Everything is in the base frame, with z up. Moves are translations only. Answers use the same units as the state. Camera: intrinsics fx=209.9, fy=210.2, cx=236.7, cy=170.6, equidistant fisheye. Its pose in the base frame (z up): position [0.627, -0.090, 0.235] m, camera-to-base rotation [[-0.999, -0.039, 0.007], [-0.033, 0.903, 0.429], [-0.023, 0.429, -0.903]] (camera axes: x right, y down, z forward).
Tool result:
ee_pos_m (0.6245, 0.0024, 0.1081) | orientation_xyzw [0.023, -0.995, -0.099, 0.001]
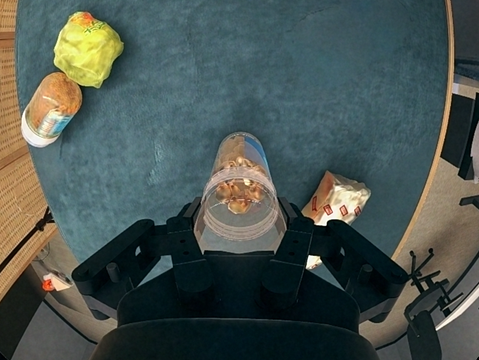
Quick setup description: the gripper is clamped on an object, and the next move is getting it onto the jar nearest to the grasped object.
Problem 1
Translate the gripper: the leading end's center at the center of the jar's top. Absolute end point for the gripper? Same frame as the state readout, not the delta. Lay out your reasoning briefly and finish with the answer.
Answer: Now at (0.6245, 0.0024, 0.1081)
Move by (0.0007, -0.0003, -0.0133)
x: 0.6245 + 0.0007 = 0.6252
y: 0.0024 - 0.0003 = 0.0021
z: 0.1081 - 0.0133 = 0.0948
So: (0.6252, 0.0021, 0.0948)
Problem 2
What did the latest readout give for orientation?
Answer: [0.023, -0.995, -0.099, 0.001]
